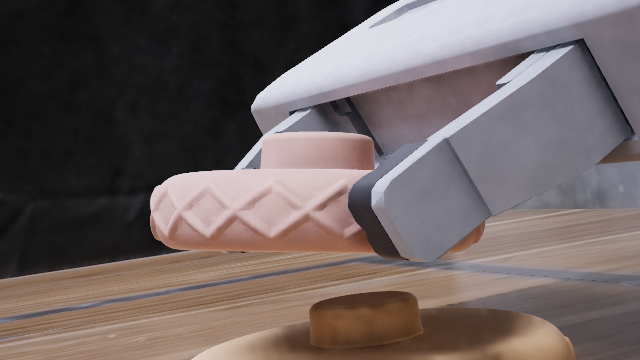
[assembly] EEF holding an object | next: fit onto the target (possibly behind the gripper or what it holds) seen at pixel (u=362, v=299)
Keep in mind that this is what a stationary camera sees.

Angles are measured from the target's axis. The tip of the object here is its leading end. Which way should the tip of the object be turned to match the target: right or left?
Right
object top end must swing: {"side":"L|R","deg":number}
{"side":"L","deg":7}
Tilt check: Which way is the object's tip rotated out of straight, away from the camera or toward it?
The tip is rotated 5° toward the camera.
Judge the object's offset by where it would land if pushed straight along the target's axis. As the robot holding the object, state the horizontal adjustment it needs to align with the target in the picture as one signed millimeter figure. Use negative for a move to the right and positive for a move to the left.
-9.2 mm
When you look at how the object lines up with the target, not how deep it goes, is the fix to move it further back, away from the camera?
Yes
